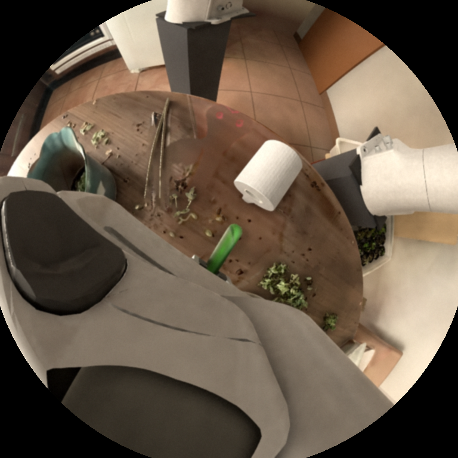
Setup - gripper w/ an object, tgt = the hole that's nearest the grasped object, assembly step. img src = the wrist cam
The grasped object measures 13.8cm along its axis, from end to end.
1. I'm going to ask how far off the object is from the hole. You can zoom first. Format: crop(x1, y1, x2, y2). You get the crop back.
crop(200, 170, 320, 290)
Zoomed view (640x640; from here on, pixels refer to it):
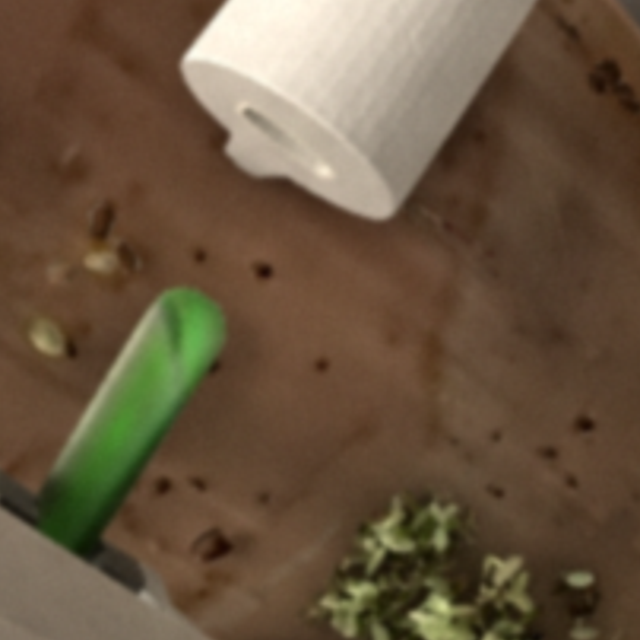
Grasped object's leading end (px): x=204, y=297
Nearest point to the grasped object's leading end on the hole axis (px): x=183, y=282
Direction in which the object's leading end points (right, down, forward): [0.54, -0.83, 0.15]
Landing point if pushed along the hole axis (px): x=307, y=154
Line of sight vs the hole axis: 76°
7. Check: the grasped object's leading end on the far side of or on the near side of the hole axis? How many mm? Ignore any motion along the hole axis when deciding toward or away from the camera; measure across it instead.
Can't tell exactly from this view: probably between 3 mm to the near side and 8 mm to the far side. I'd look again from closer, or from another side.
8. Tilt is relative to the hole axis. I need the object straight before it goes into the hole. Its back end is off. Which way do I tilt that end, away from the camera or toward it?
Away from the camera.
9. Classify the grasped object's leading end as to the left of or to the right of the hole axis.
Right
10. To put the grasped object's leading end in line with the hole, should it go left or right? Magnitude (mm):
Left, 5 mm
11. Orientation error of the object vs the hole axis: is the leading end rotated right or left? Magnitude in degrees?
Left, 3°
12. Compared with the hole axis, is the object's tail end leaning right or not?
Yes
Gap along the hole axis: 34 mm
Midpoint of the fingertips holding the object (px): x=41, y=541
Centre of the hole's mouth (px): x=285, y=141
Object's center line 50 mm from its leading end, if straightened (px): x=50, y=509
